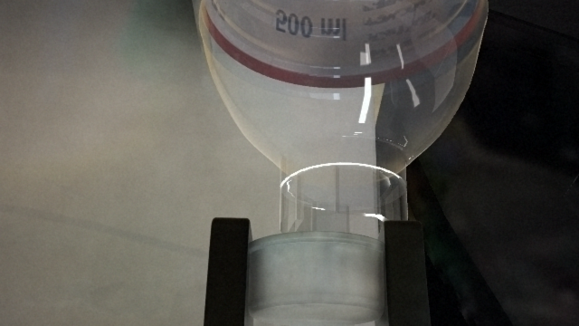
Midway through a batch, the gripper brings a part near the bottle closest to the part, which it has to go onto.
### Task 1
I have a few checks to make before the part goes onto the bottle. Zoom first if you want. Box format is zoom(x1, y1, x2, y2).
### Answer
zoom(210, 66, 470, 326)
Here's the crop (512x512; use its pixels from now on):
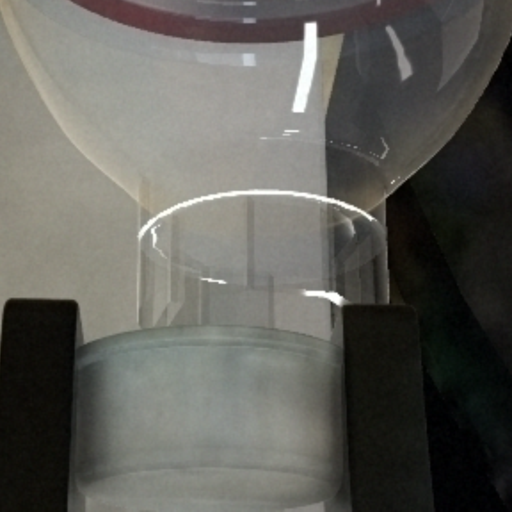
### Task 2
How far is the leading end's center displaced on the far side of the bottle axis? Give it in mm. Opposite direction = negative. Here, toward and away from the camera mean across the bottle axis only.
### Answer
1.7
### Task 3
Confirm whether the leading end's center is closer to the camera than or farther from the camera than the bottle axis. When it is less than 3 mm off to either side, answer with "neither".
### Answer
neither
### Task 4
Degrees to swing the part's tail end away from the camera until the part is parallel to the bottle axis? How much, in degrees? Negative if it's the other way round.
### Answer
-1
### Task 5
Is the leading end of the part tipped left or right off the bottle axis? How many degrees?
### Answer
Left, 1°
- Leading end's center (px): (208, 367)
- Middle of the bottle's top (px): (262, 323)
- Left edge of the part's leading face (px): (63, 368)
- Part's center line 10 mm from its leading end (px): (209, 467)
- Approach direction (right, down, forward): [0.02, -0.91, 0.41]
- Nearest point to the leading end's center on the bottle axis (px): (262, 362)
